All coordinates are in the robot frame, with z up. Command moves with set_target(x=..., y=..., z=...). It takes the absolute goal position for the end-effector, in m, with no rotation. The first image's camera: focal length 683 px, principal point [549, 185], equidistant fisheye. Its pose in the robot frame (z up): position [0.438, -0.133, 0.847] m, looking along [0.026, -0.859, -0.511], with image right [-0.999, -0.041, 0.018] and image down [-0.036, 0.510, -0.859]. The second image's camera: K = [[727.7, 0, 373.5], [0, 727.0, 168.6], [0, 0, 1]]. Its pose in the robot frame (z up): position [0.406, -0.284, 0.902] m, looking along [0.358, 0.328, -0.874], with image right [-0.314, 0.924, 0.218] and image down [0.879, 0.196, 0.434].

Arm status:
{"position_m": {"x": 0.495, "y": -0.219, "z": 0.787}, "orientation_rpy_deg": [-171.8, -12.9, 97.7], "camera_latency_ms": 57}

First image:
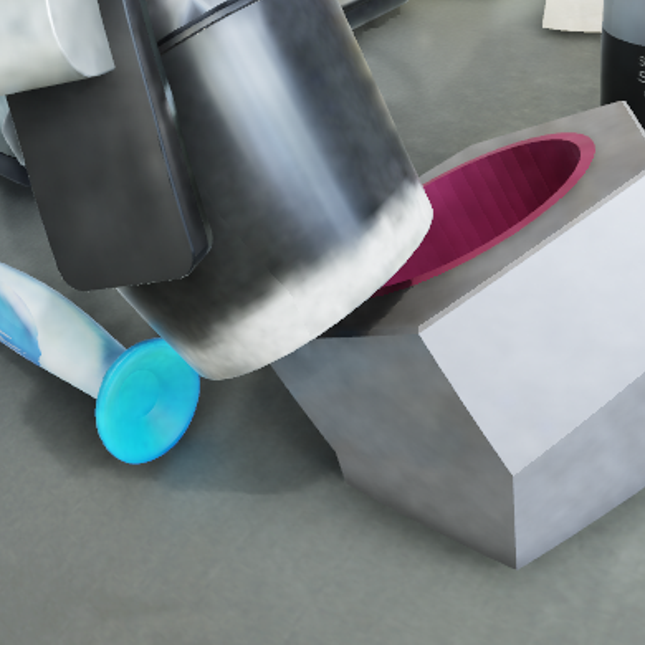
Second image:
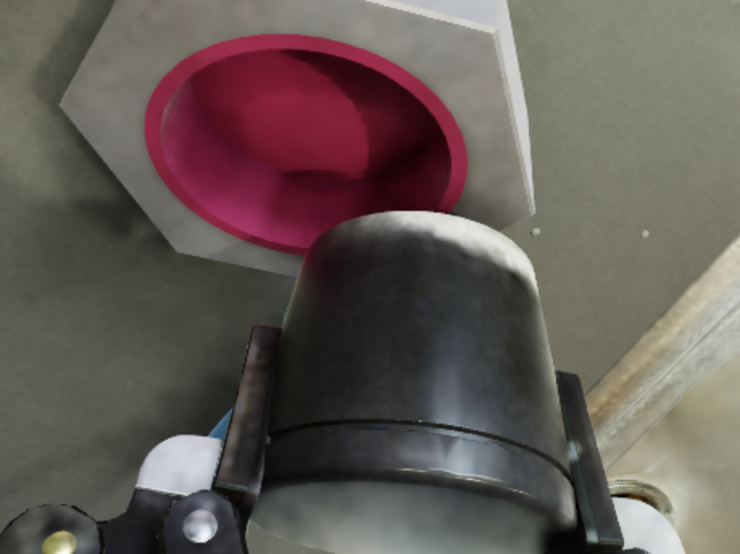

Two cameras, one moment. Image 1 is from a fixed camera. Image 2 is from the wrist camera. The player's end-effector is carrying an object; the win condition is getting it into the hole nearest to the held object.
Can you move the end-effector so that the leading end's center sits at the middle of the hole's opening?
set_target(x=0.475, y=-0.250, z=0.784)
